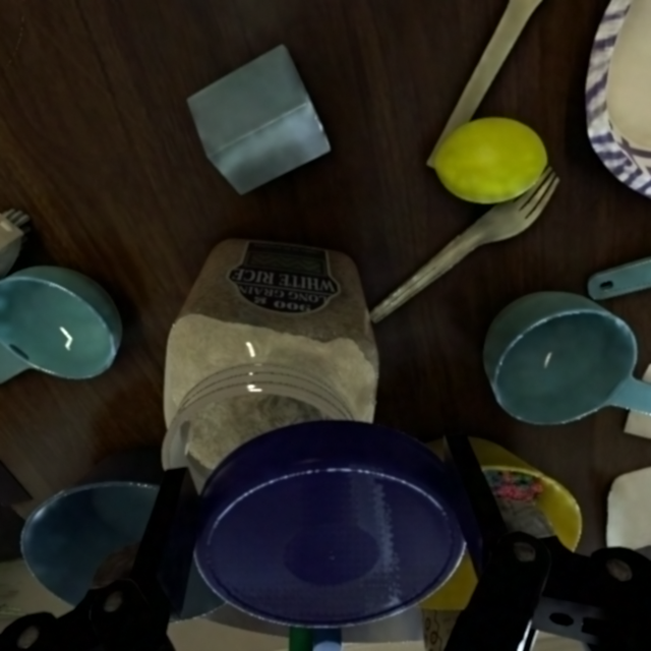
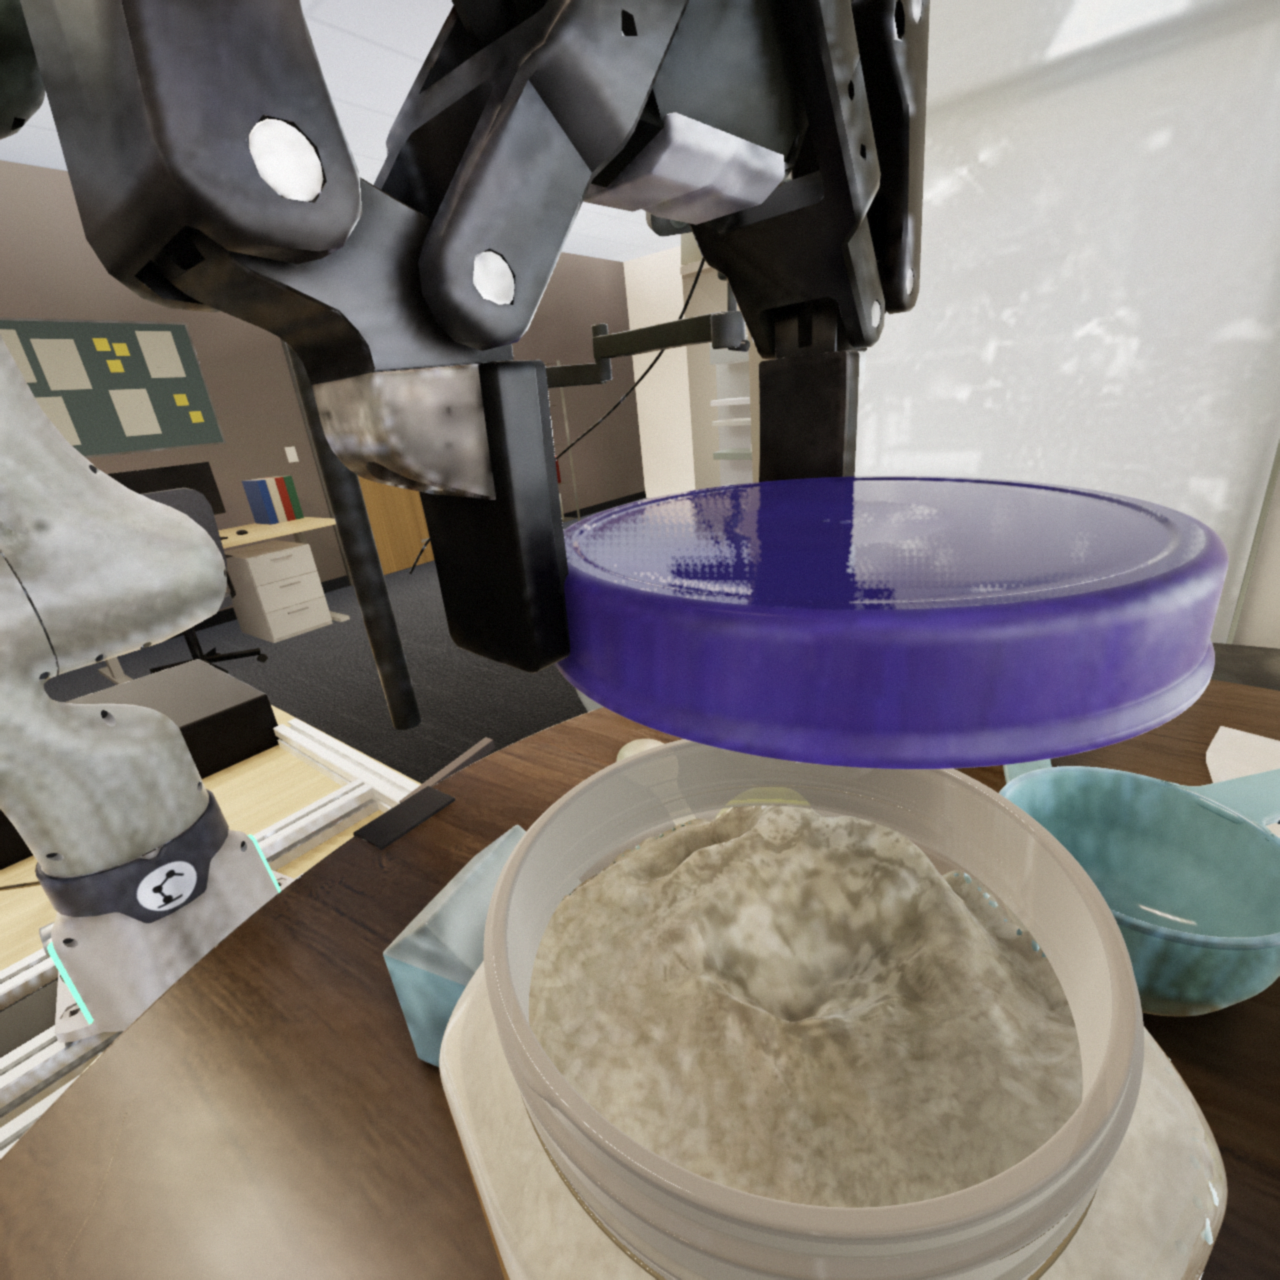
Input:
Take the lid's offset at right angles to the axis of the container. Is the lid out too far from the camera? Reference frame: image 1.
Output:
No
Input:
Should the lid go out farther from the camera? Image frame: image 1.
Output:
Yes
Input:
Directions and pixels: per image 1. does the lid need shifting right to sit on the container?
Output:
no
